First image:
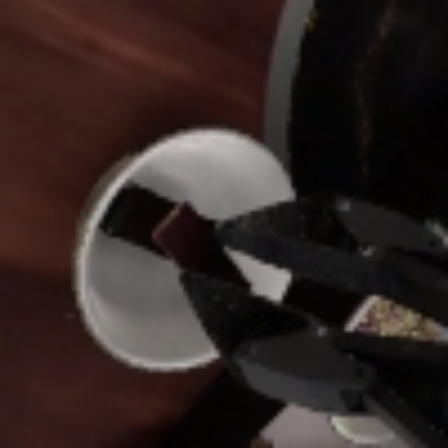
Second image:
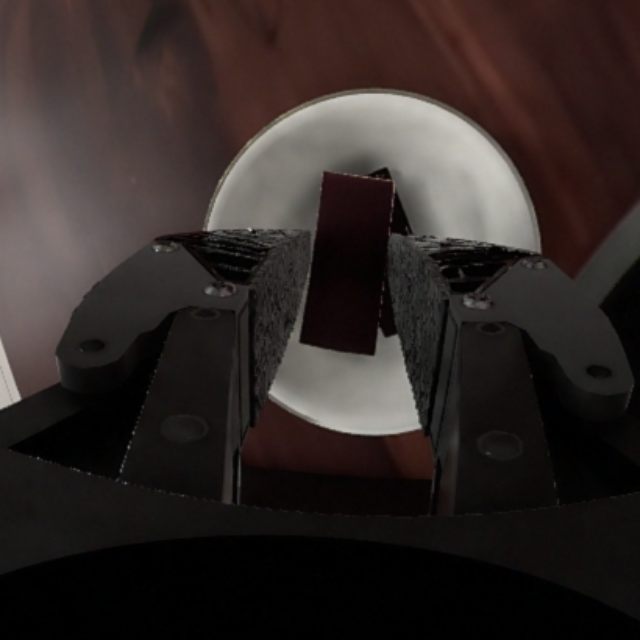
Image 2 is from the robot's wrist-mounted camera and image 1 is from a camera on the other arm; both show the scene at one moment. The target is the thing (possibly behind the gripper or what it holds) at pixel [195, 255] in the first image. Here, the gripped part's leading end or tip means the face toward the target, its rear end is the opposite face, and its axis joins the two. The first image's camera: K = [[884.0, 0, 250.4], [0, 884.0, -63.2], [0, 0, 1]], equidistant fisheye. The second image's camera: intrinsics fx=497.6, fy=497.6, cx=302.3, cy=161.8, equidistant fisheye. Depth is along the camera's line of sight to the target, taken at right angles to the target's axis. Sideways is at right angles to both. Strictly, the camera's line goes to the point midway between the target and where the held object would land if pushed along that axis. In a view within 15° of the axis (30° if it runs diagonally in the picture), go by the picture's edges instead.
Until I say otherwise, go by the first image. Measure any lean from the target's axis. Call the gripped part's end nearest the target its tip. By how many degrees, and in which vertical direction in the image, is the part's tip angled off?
15.8° down
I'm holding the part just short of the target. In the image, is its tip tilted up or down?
Down
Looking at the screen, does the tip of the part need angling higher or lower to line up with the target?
Higher
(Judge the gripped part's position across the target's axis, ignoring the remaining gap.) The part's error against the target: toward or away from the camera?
Toward
